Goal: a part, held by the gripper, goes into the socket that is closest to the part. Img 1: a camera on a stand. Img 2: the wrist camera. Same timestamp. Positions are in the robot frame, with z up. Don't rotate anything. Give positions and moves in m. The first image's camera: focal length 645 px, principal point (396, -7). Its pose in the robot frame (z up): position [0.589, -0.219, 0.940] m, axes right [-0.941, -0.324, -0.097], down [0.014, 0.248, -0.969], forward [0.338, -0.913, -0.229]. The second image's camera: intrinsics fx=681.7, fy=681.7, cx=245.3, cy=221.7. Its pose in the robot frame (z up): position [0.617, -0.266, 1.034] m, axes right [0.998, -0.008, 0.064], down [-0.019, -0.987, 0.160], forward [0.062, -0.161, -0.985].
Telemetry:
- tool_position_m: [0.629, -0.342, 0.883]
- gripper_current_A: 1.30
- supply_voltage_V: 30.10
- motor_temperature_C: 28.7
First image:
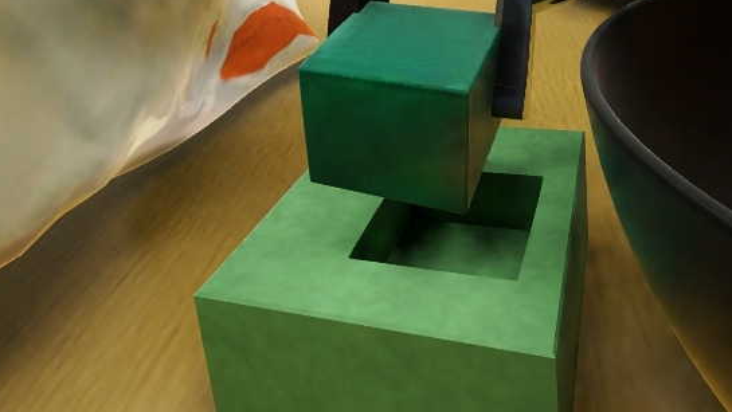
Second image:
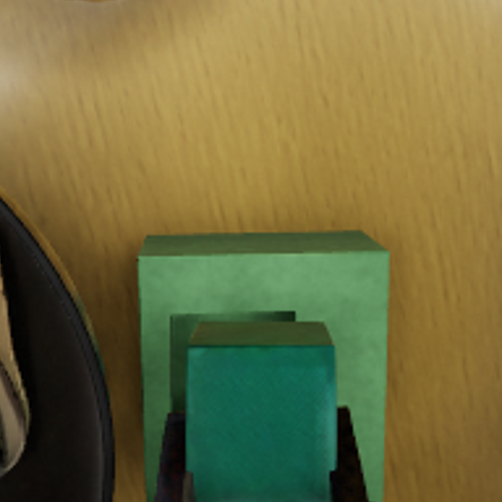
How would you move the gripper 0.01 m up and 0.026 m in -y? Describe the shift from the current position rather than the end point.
[0.000, -0.026, 0.010]
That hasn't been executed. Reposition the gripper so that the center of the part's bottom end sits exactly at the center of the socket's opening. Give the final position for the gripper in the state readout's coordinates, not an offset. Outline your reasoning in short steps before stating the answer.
Now at [0.629, -0.342, 0.883]
Move by [-0.006, -0.004, -0.017]
x: 0.629 - 0.006 = 0.623
y: -0.342 - 0.004 = -0.346
z: 0.883 - 0.017 = 0.866
=> [0.623, -0.346, 0.866]
